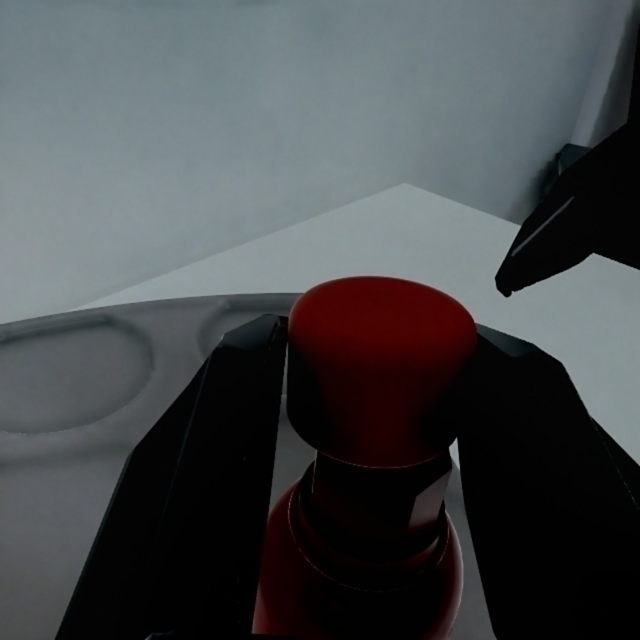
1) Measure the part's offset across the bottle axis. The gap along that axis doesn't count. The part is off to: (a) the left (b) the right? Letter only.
a
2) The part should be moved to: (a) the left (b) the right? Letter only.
b
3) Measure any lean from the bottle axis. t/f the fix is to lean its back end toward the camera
true
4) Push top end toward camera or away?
toward
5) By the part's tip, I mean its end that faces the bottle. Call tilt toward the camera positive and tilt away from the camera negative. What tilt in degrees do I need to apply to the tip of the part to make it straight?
-6°
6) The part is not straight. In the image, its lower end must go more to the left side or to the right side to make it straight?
left
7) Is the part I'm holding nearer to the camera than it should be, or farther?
It's farther than it should be.
